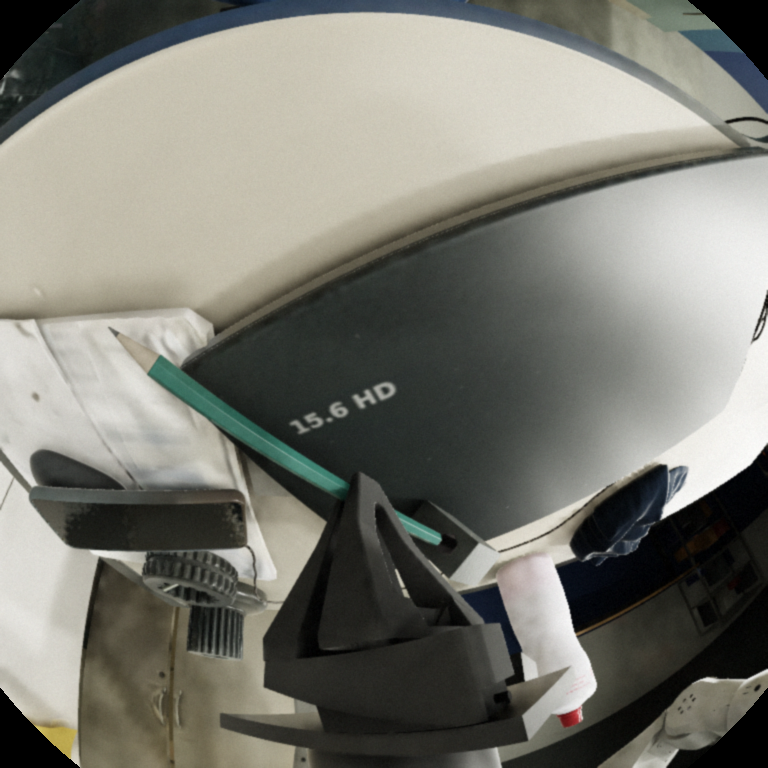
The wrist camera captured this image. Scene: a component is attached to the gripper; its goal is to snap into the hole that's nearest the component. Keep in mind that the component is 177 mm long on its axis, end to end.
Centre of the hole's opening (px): (447, 543)
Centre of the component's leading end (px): (436, 539)
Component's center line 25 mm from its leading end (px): (411, 527)
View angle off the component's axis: 33°
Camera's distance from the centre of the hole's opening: 19.9 cm
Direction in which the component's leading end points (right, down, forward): [0.60, 0.57, 0.56]
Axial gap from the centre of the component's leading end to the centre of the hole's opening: 8.9 mm
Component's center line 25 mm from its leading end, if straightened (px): (411, 527)
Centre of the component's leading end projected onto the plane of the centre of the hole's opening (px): (444, 543)
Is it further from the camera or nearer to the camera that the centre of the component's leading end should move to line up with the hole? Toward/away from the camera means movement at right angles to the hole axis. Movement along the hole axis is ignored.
Nearer
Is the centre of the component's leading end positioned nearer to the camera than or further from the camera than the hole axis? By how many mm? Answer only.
1.9 mm further
